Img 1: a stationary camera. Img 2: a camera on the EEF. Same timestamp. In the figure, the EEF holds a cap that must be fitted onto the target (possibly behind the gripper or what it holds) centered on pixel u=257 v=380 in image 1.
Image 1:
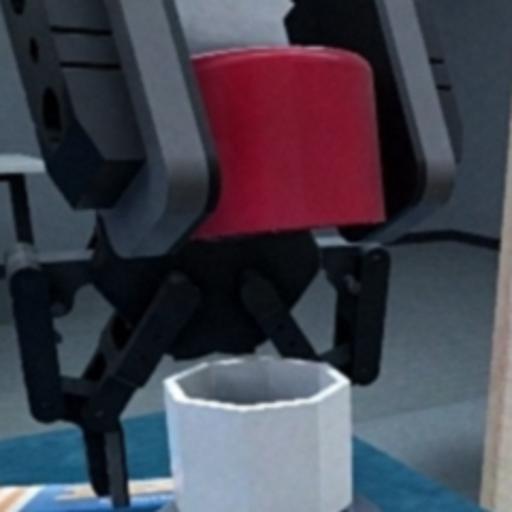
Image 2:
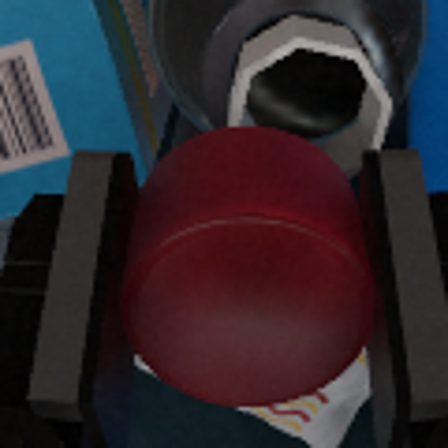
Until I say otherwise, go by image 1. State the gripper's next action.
Tilt the cap's back end 4° right and 8° toward the camera, pivoting on its leading end. Shift the cap 4 mm left and 13 mm toward the camera. Then push it straight on.
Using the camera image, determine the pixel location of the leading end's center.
(278, 230)
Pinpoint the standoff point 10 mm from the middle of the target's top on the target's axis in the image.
(252, 305)
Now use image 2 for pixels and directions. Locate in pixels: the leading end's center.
(247, 225)
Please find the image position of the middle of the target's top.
(310, 117)
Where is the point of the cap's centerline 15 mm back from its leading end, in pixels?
(248, 291)
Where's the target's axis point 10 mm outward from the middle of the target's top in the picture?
(315, 137)
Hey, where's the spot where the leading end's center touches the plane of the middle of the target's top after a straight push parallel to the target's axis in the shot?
(246, 180)
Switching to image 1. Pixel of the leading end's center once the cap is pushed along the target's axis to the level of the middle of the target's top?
(283, 354)
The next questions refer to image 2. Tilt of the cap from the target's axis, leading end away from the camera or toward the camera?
toward
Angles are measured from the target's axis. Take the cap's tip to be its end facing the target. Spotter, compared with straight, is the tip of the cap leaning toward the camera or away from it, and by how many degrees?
Toward the camera, 9°
